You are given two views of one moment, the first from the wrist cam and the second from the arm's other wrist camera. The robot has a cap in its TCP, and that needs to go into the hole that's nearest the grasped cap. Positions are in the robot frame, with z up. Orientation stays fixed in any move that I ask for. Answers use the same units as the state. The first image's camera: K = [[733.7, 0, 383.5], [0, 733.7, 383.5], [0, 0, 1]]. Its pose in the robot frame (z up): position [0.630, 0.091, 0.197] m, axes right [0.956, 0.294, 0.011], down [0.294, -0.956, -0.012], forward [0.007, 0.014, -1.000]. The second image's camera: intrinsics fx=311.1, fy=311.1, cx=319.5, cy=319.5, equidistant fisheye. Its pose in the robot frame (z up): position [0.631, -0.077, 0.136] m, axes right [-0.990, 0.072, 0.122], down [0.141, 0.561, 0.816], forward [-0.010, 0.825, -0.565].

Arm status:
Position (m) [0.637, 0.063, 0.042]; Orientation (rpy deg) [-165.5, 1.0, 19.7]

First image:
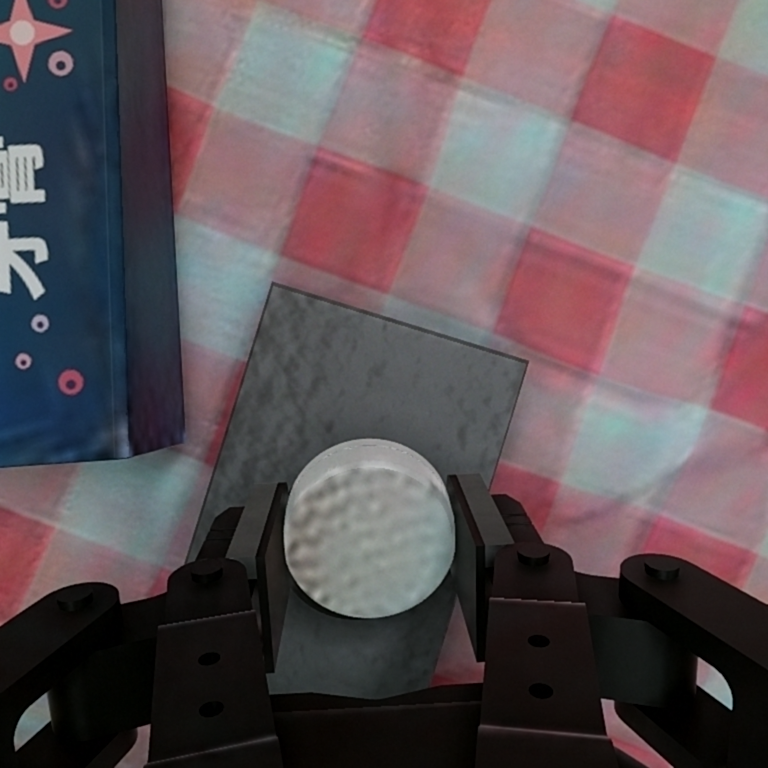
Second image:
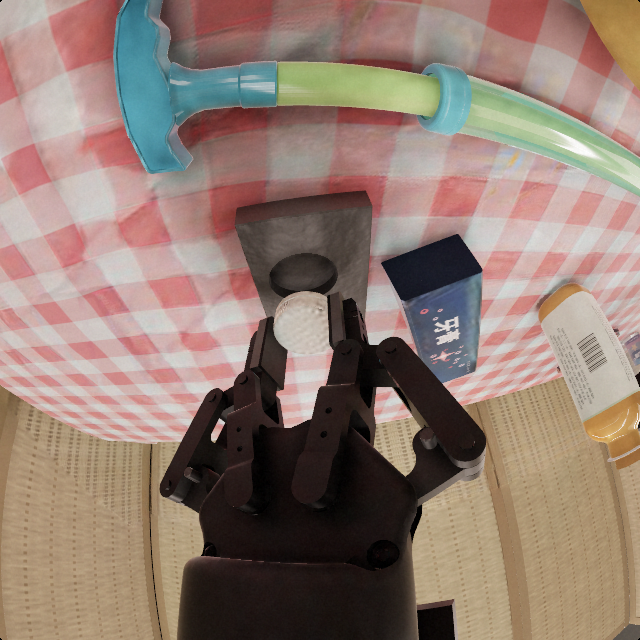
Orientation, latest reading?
[-165.5, 1.0, 19.7]
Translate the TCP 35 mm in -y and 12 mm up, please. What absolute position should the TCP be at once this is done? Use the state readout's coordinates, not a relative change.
[0.637, 0.028, 0.054]
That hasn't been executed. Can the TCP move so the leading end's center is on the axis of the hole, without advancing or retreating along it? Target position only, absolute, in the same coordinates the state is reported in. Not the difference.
[0.636, 0.053, 0.042]
